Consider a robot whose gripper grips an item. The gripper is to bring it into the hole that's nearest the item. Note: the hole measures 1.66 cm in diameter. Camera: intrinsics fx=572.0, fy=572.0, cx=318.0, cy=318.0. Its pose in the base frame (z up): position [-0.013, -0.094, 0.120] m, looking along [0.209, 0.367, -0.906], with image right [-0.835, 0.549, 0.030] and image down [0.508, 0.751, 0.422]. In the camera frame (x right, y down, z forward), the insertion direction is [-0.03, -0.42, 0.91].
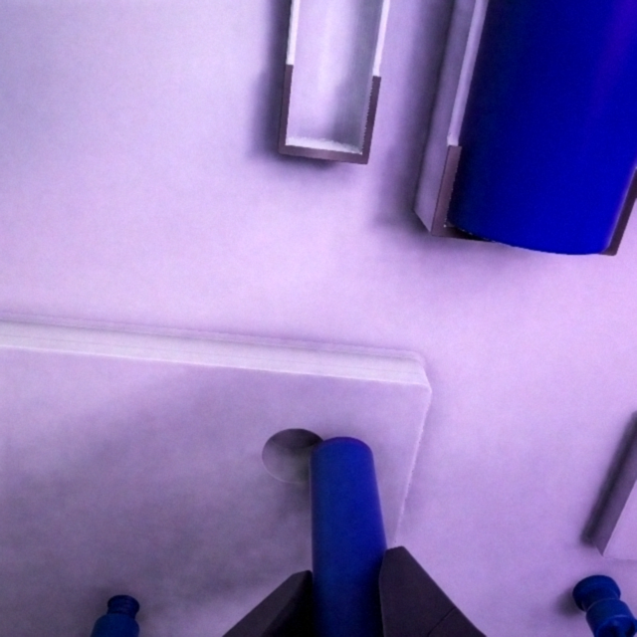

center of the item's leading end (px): [341, 458]
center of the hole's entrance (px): [295, 456]
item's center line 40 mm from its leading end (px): [355, 616]
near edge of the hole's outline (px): [293, 429]
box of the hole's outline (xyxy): [262, 429, 328, 482]
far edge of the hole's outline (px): [297, 482]
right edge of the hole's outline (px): [328, 454]
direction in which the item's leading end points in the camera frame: [-0.03, -0.54, 0.84]
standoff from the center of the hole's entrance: 3 mm
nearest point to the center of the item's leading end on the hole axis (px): [295, 464]
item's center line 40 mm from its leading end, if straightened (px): [355, 598]
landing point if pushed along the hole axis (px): [340, 450]
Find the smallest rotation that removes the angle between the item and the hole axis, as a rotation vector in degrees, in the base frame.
[7, -4, 0]
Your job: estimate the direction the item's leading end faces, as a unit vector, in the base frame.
[-0.07, -0.12, -0.99]
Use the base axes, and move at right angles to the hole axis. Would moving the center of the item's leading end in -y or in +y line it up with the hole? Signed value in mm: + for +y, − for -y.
-5
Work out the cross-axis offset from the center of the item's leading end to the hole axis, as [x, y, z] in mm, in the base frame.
[10.4, -4.9, 0.0]
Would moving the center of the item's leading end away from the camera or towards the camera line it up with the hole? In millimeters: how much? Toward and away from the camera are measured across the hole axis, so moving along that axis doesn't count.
away, 1 mm
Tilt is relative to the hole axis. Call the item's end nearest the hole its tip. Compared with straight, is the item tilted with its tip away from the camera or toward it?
It's tilted with its tip toward the camera.
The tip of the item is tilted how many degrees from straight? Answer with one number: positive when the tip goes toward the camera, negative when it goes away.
+8°
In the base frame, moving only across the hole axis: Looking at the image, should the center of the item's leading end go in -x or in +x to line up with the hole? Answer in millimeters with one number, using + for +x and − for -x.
10
